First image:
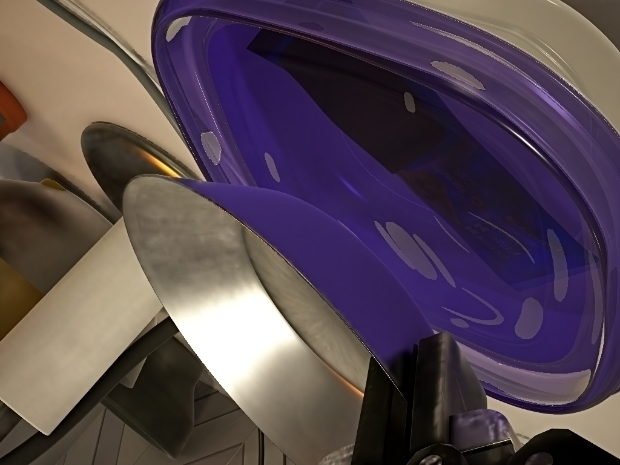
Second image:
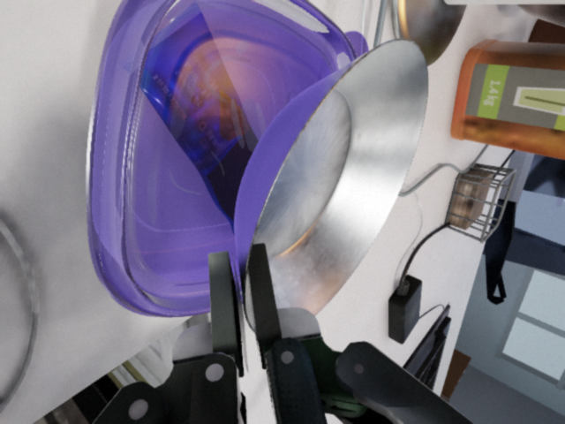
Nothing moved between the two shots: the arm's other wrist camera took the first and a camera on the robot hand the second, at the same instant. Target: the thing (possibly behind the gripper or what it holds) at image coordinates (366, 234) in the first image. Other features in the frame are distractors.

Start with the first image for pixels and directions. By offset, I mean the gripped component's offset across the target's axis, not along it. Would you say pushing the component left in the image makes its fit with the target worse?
No

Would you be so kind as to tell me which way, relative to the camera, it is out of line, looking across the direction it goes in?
Toward the camera

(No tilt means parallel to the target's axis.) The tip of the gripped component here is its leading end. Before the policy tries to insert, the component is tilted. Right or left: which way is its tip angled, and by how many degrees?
Right, 9 degrees

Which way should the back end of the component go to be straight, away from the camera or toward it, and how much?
Away from the camera, 4 degrees.

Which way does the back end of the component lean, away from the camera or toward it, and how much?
Toward the camera, 4 degrees.
